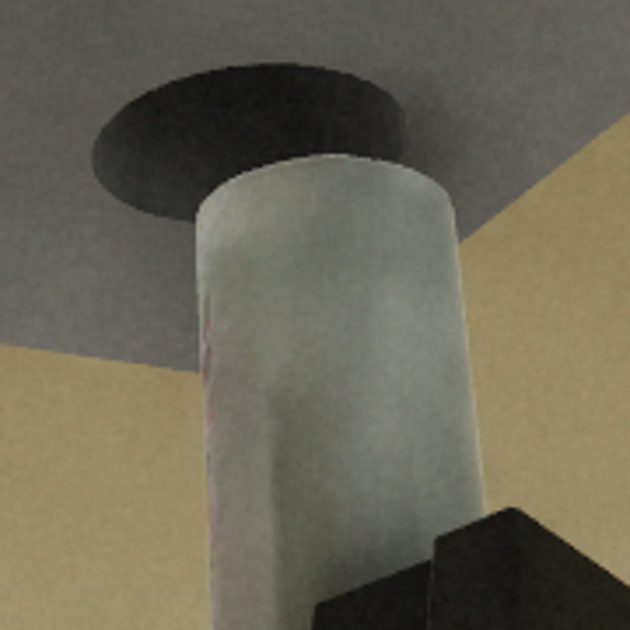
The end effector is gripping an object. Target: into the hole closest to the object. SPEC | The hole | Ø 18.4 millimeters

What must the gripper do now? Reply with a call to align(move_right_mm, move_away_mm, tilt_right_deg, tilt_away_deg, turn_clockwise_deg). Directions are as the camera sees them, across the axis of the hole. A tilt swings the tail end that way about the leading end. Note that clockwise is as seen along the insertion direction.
align(-3.8, -2.0, 3, -1, 0)

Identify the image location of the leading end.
(324, 195)

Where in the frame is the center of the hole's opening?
(252, 148)

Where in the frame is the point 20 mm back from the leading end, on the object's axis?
(343, 518)

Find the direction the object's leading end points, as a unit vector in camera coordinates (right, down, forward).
[-0.13, -0.84, 0.53]

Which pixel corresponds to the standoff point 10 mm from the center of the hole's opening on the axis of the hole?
(267, 300)

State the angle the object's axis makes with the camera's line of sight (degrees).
62°

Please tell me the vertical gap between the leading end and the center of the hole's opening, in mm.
2.6 mm

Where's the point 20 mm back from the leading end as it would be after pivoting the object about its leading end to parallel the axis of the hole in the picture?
(359, 515)

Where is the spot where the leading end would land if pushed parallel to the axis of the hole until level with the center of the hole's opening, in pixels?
(319, 158)

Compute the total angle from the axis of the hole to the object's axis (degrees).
3°
